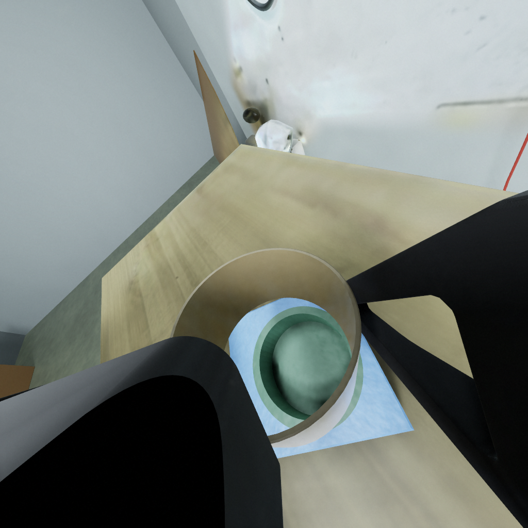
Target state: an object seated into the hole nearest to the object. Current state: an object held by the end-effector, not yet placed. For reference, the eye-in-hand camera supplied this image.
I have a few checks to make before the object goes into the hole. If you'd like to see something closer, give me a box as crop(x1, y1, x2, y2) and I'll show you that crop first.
crop(200, 190, 470, 460)
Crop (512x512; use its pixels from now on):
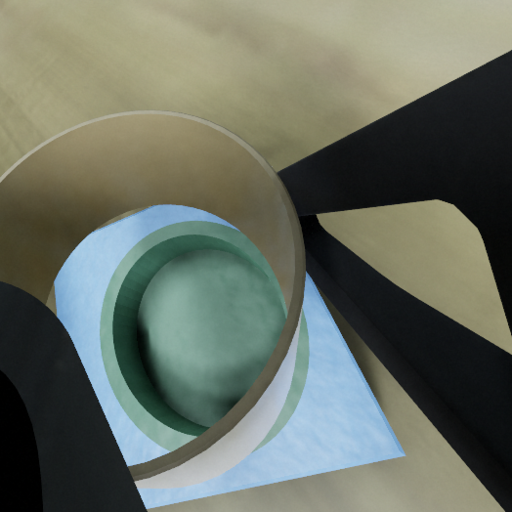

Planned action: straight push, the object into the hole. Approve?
Not yet. Tilt the object's back end 13.1° down in the image and 4.4° away from the camera, pivoting on its leading end. Shift the object 7.6 mm away from the camera. Then guide it straight in.

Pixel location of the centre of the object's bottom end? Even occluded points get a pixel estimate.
[153, 310]

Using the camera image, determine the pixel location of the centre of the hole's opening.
[191, 322]

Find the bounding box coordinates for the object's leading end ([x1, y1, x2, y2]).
[36, 201, 295, 487]

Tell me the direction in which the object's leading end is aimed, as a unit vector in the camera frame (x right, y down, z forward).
[0.30, 0.67, 0.68]

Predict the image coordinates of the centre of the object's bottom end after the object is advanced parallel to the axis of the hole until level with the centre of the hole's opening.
[207, 329]

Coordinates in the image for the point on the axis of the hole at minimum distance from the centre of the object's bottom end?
[133, 301]
